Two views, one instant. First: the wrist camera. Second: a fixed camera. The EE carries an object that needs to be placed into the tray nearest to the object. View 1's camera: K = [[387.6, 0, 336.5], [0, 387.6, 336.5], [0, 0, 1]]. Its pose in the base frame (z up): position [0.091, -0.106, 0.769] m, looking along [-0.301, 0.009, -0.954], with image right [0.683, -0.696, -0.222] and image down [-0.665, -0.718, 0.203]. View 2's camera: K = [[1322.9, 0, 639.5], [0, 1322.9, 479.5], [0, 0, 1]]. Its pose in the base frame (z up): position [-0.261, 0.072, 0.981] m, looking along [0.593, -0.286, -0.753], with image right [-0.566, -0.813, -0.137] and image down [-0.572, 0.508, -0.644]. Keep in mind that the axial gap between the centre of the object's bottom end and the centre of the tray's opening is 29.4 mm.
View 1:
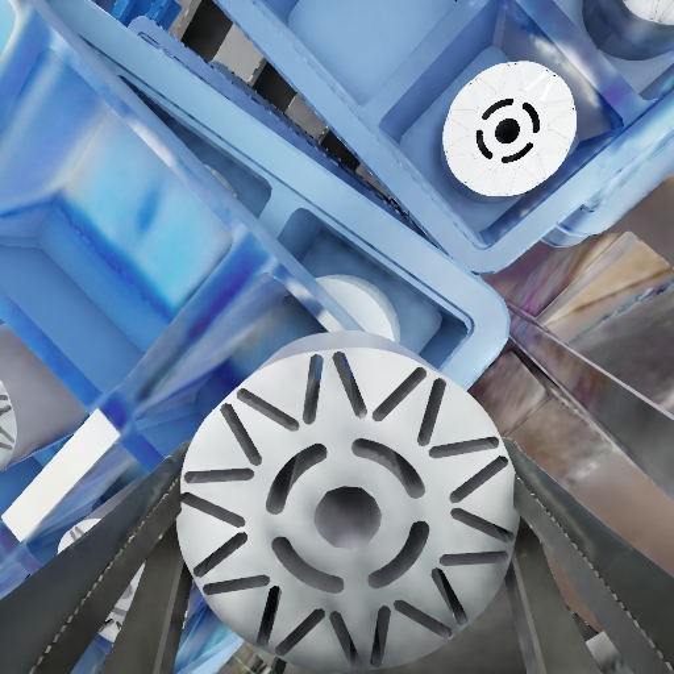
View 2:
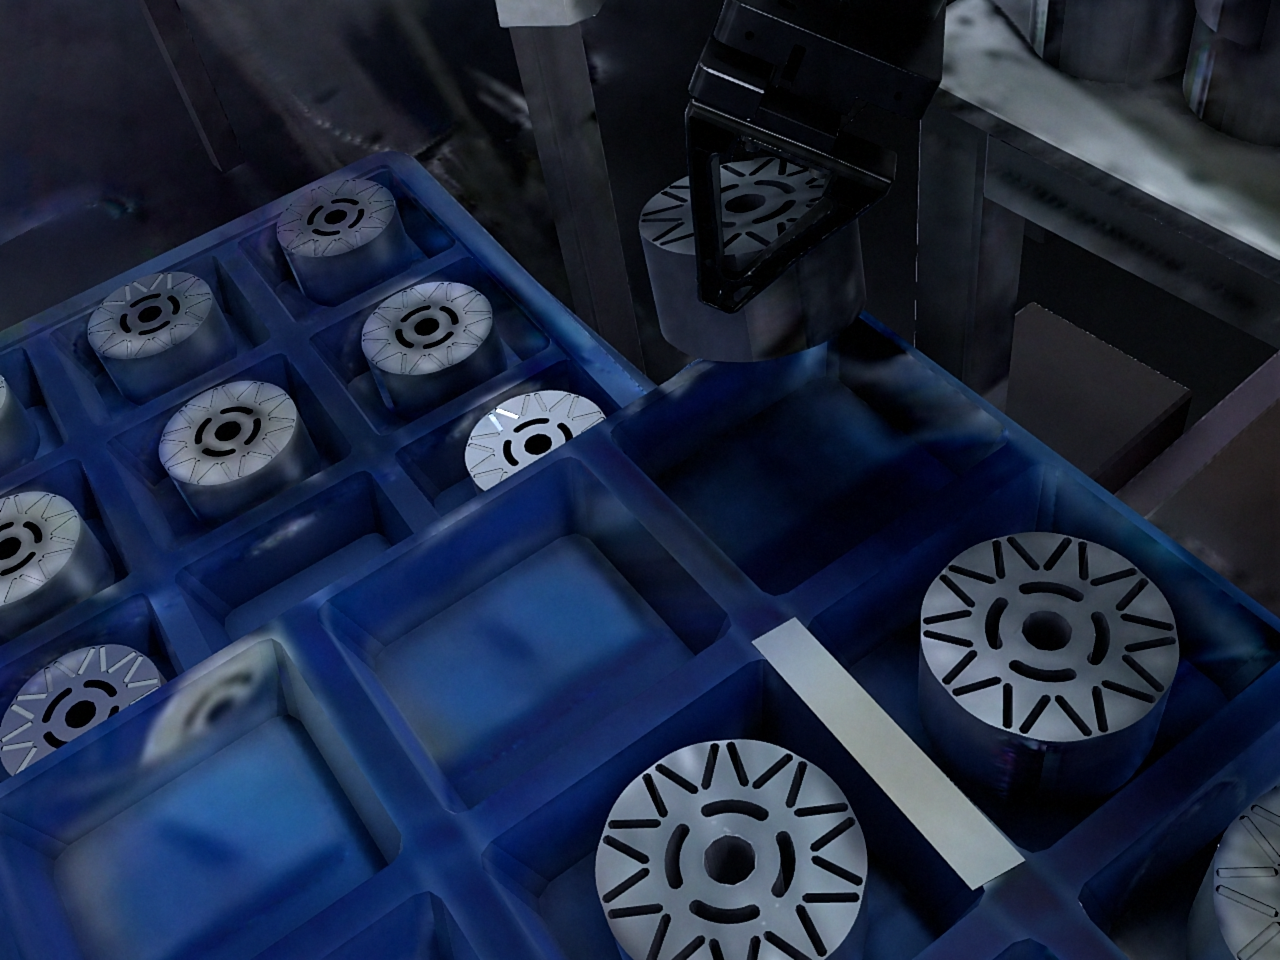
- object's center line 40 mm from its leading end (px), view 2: (745,204)
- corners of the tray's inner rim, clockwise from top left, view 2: (602,432), (829,294), (1018,436), (773,603)
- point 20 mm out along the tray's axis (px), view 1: (259,467)
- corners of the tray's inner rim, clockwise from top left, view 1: (264,264), (461,467), (291,591), (128,421)
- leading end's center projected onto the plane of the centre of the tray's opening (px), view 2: (767,364)
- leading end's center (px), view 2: (762,306)
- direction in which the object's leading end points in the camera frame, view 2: [0.19, 0.80, 0.57]

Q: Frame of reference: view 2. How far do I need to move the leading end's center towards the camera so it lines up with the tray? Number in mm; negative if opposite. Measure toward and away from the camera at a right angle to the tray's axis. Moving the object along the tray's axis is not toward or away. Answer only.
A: 36.7

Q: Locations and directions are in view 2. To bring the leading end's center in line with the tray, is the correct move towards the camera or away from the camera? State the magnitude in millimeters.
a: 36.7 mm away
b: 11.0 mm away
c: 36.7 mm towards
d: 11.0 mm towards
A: c

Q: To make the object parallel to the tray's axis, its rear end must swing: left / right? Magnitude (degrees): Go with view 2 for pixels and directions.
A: right, 4°

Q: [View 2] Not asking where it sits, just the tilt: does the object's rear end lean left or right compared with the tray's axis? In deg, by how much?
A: left, 4°
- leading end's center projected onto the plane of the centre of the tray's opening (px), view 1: (359,410)
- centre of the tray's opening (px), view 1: (279,442)
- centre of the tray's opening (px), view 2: (804,434)
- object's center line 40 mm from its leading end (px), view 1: (347,516)
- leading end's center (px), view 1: (344,445)

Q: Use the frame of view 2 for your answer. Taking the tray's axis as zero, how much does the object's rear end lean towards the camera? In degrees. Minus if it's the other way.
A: -13
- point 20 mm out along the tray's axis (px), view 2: (801,395)

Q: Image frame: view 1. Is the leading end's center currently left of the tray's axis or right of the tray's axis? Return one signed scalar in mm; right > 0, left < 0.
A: 34.2

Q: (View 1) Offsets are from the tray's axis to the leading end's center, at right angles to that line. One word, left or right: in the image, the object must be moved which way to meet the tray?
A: left
